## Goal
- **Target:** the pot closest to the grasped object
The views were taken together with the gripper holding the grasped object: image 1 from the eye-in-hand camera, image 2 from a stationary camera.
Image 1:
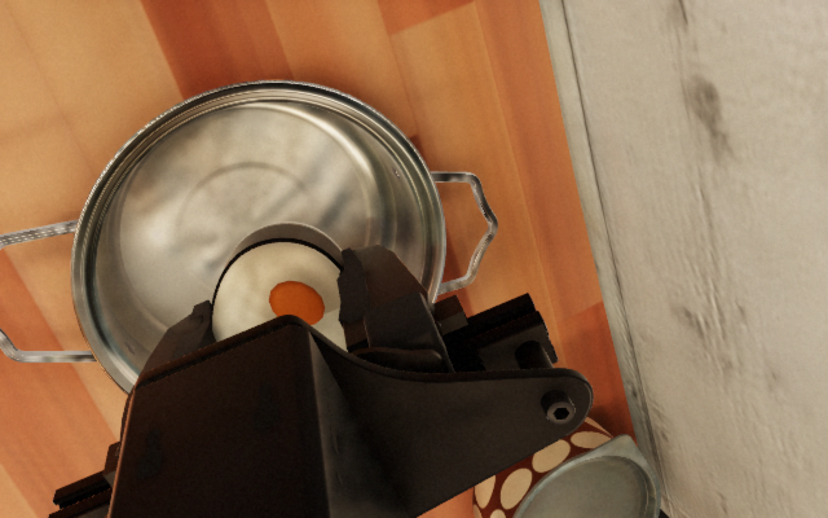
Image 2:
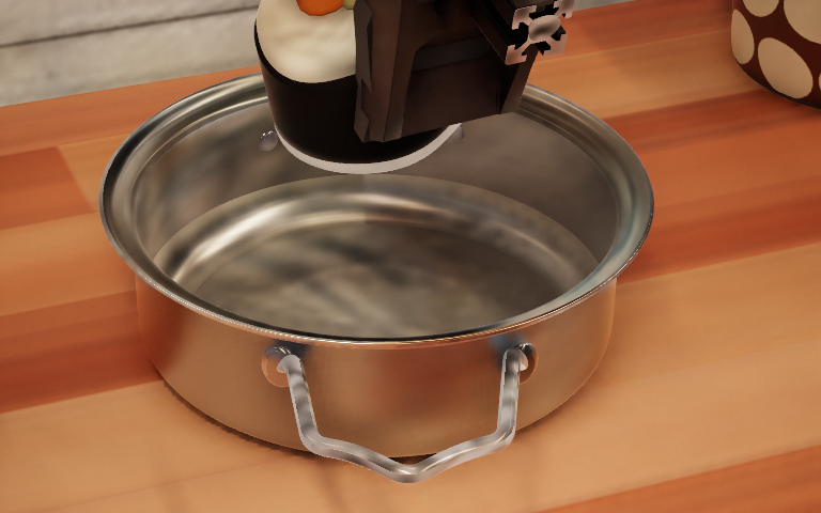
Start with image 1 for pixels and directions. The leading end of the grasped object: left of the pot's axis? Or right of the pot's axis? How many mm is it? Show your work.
Leading end at x=294, y=296, pot at x=273, y=270
Gap along the axis ≈ 16.5 mm
Pushed straight in, it lands at x=278, y=271
Its miss has a component of 5.4 px right
Scale that way ≈ 3.81 px/mm
Offset = 5.4 / 3.81 = 1.4 mm
Answer: 1.4 mm right
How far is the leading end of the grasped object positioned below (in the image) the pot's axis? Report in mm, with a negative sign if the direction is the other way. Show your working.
Leading end at x=294, y=296, pot at x=273, y=270
Gap along the axis ≈ 16.5 mm
Pushed straight in, it lands at x=278, y=271
Its miss has a component of 2.4 px down in the image
Scale that way ≈ 3.54 px/mm
Offset = 2.4 / 3.54 = 0.7 mm
Answer: 0.7
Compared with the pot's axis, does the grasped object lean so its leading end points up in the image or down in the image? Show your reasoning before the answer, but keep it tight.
Leading end at x=294, y=296
10 mm back along its center line: x=293, y=307
If it were straight, that would be at x=305, y=312
The difference has a component of 5.9 px up in the image
At about 3.86 px/mm, that's 5.9 / 3.86 = 1.5 mm
Its rear end leans asin(1.5 / 10) = 9° that way, so its leading end points down in the image
Answer: down
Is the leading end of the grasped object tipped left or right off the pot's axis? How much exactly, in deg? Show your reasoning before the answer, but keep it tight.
Leading end at x=294, y=296
10 mm back along its center line: x=293, y=307
If it were straight, that would be at x=305, y=312
The difference has a component of 11.5 px left
At about 4.2 px/mm, that's 11.5 / 4.2 = 2.7 mm
Its rear end leans asin(2.7 / 10) = 16° that way, so its leading end points right
Answer: 16 degrees right
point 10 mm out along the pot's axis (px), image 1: x=282, y=284
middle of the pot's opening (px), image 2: x=377, y=188
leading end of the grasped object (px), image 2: x=381, y=103
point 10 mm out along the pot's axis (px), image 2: x=377, y=139
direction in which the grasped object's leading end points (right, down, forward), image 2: [0.12, 0.65, 0.75]
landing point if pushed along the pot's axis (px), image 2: x=380, y=184
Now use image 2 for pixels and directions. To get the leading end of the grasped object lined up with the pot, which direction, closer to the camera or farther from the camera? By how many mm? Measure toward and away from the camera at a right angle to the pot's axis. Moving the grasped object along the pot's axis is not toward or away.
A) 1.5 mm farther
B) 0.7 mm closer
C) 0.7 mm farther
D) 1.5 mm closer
D
